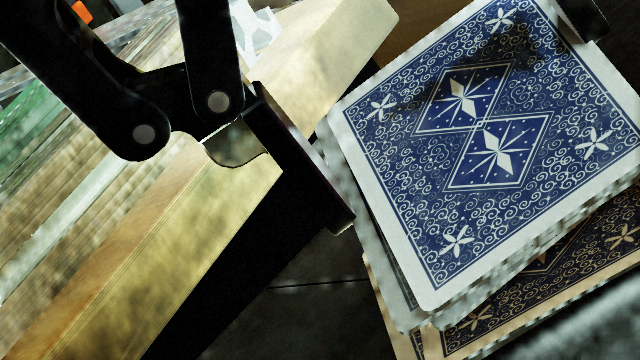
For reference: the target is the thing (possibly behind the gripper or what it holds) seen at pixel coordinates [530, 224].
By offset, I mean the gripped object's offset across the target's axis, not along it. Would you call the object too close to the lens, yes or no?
No
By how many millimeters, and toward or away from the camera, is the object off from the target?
4.3 mm away from the camera.
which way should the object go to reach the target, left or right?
right
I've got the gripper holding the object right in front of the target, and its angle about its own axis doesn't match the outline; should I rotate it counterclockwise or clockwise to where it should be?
Rotate it 6° clockwise.
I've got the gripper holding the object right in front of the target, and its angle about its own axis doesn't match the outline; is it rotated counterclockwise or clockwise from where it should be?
It's rotated 6° counterclockwise from where it should be.
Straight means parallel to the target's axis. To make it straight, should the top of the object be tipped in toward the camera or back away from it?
It should be tipped 17 degrees back away from the camera.
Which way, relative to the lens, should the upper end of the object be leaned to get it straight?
Away from the lens
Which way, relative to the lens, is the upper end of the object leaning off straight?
Toward the lens
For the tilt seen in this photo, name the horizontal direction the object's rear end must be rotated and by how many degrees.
Right, 5°
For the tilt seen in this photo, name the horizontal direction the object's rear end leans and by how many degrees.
Left, 5°
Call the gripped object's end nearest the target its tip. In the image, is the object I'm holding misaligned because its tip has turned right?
Yes
